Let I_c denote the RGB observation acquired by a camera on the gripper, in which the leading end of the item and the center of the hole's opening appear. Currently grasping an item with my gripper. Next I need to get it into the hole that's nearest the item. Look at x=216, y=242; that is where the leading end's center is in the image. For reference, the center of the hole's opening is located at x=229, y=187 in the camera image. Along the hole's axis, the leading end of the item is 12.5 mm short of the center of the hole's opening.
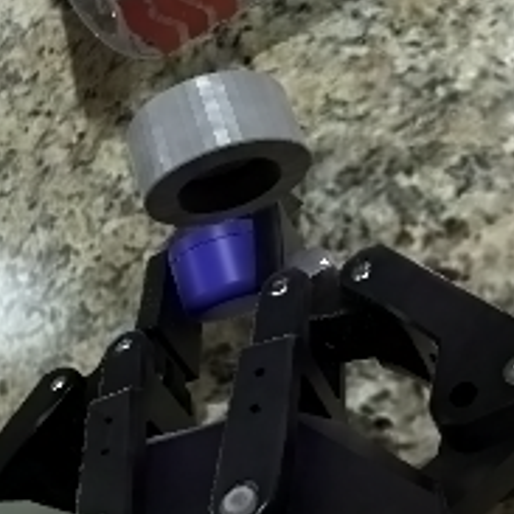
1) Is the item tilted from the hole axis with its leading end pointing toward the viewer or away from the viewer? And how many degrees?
0°
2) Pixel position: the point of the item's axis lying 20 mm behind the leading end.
x=237, y=305
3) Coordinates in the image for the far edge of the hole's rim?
x=235, y=207
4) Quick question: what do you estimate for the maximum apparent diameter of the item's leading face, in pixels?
101 px
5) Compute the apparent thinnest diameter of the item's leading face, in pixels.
34 px
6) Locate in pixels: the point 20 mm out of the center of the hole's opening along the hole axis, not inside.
x=251, y=249
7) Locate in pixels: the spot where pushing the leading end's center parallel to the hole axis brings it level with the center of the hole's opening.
x=204, y=204
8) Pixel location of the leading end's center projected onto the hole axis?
x=242, y=225
